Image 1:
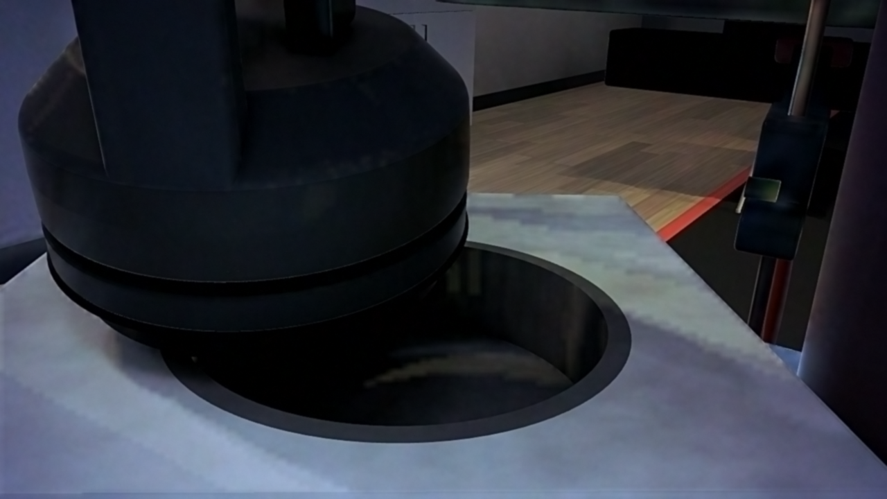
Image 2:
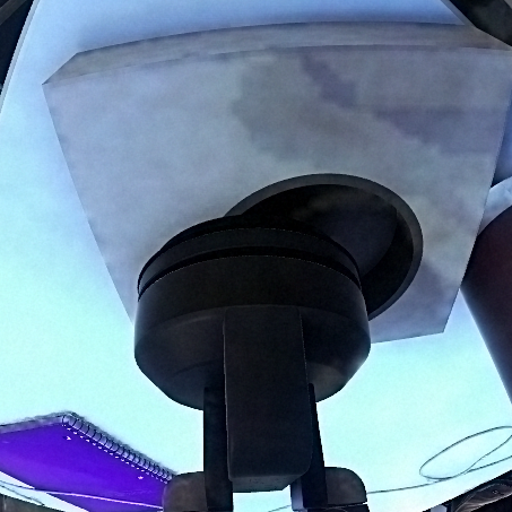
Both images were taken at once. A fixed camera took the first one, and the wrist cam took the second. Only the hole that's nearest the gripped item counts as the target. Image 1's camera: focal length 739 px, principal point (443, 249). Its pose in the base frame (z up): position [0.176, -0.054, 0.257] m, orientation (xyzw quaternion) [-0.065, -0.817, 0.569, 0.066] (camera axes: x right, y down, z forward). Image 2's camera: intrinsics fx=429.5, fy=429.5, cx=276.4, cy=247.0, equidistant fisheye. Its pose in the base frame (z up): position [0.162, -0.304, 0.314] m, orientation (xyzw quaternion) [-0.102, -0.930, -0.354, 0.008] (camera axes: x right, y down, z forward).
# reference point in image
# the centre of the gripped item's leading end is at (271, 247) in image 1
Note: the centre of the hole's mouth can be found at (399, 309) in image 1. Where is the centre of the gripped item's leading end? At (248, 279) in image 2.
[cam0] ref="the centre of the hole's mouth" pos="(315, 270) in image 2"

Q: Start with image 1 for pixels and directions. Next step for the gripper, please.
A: Tilt the gripped item's tail end 11.1° further from the camera, pivoting on its leading end. Move the gripped item 24.8 mm to the right and 10.9 mm nearer to the camera. Then push it straight in.
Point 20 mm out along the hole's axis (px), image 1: (401, 211)
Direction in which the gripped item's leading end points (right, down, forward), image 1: [-0.03, 0.85, 0.52]
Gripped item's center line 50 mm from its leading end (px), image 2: (257, 415)
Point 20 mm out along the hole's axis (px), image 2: (323, 309)
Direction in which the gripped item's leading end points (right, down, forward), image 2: [-0.09, -0.79, 0.61]
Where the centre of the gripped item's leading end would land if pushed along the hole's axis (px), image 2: (247, 261)
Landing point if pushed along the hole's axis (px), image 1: (273, 290)
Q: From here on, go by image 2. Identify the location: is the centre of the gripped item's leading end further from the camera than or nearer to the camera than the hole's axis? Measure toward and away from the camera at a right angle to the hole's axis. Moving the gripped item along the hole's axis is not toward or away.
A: Nearer
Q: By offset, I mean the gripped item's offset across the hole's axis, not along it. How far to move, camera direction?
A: 10.0 mm away from the camera.
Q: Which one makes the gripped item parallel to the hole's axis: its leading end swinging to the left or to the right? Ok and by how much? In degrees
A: Left, 1.1°
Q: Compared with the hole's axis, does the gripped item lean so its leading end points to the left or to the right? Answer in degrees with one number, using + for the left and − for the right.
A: -1.1
